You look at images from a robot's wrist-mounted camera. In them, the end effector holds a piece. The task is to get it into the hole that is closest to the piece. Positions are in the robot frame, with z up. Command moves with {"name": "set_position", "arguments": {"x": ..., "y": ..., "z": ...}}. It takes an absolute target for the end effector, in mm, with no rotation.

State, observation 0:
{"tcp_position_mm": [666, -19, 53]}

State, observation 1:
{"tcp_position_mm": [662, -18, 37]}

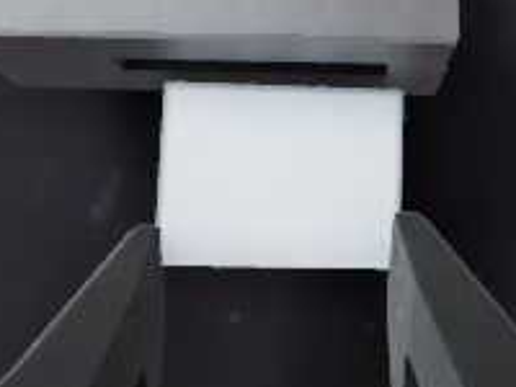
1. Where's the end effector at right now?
[662, -18, 37]
